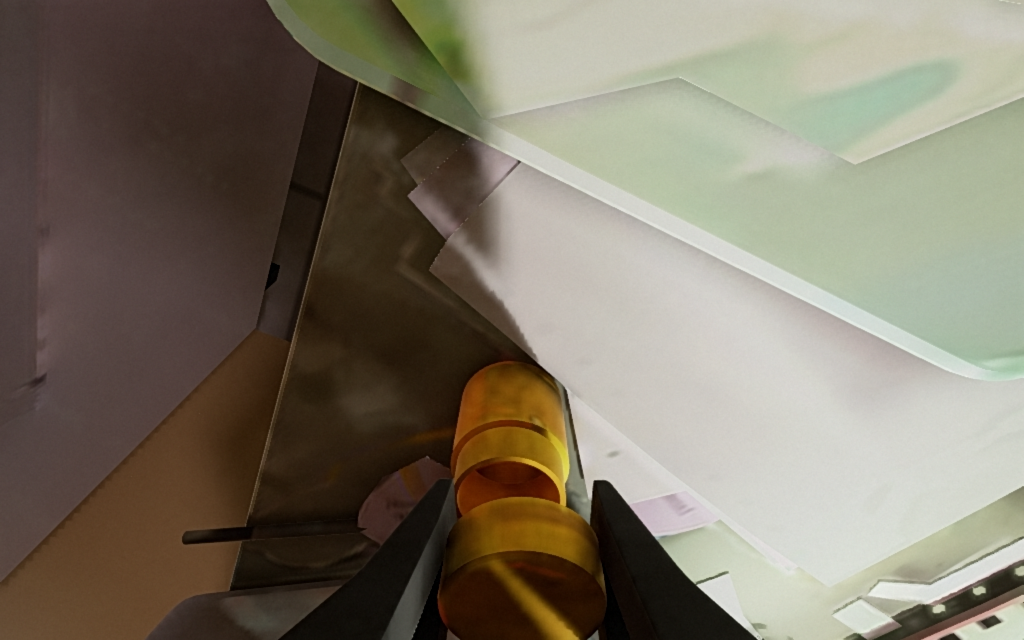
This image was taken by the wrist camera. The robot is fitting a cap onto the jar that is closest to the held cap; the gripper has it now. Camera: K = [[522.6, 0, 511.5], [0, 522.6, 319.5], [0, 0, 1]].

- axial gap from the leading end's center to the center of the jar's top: 15.2 mm
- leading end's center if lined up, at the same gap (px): (506, 562)
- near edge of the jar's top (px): (509, 455)
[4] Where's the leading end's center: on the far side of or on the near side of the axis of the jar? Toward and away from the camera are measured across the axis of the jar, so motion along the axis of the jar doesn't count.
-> near side
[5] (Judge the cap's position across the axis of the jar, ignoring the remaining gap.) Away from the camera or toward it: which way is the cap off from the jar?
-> toward
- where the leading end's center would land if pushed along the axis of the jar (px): (522, 492)
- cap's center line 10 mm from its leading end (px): (521, 604)
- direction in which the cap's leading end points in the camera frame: [0.03, -0.45, 0.89]
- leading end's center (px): (522, 553)
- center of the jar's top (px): (508, 501)
